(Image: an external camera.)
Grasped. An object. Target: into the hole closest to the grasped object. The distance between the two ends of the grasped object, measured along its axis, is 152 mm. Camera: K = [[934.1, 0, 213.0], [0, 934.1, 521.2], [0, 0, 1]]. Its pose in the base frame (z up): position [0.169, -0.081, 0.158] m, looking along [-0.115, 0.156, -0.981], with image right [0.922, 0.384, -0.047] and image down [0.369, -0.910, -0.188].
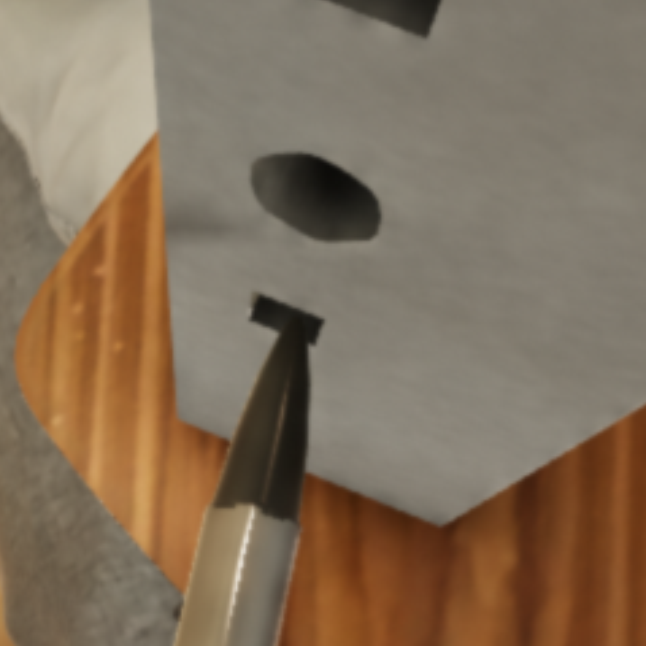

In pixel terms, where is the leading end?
(296, 320)
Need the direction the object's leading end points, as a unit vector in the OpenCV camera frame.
[0.22, -0.95, 0.21]
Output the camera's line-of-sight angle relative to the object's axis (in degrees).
65°
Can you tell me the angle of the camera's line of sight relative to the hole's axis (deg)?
61°
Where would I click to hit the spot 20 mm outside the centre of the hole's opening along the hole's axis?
(221, 419)
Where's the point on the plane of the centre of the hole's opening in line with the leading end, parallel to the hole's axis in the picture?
(324, 255)
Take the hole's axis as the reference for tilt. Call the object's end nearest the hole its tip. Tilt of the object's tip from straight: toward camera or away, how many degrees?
Away, 3°
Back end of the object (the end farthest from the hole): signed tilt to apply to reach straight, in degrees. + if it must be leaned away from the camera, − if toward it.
3°
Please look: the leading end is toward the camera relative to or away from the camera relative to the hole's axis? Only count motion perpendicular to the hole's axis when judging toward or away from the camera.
Away
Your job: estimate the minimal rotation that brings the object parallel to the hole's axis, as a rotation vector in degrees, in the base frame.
[2, 0, -10]
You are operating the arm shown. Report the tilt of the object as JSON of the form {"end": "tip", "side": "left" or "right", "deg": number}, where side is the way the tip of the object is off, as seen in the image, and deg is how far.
{"end": "tip", "side": "left", "deg": 10}
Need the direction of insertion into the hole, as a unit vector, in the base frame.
[0.00, 1.00, 0.00]
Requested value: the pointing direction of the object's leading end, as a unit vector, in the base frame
[-0.18, 0.98, -0.03]
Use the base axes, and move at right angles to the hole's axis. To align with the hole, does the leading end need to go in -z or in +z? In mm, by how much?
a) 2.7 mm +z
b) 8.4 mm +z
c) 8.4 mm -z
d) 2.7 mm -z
b
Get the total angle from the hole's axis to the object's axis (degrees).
10°
